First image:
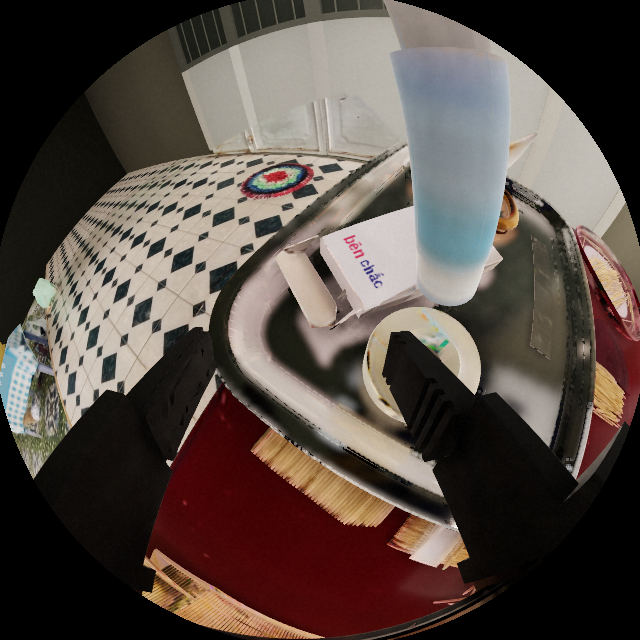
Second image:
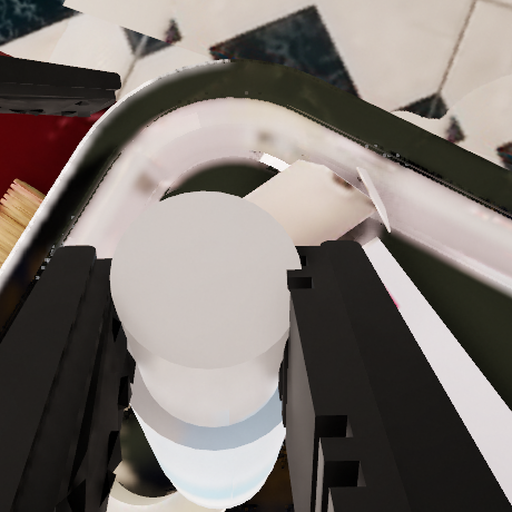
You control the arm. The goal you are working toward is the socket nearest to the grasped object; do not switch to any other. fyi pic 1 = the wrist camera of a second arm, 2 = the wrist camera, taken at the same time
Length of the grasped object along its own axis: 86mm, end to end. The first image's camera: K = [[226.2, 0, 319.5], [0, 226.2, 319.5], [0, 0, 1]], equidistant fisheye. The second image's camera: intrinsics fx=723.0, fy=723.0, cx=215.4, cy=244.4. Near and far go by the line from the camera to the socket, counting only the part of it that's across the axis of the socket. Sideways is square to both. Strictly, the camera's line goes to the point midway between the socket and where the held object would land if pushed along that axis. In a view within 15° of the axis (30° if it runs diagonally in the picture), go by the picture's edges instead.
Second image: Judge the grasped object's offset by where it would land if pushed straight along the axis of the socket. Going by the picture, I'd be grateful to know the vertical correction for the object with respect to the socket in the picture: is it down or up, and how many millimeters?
Up, 0.6 mm

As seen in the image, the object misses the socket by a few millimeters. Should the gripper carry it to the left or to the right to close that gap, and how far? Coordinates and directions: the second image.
To the left, 19.0 mm

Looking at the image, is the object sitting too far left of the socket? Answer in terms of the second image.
No

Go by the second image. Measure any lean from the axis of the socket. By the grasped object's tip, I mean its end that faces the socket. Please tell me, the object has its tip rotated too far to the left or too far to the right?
Too far to the left.

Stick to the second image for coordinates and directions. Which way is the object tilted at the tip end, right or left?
Left

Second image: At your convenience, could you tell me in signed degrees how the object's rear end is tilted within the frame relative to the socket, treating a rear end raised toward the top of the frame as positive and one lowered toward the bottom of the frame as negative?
+13°
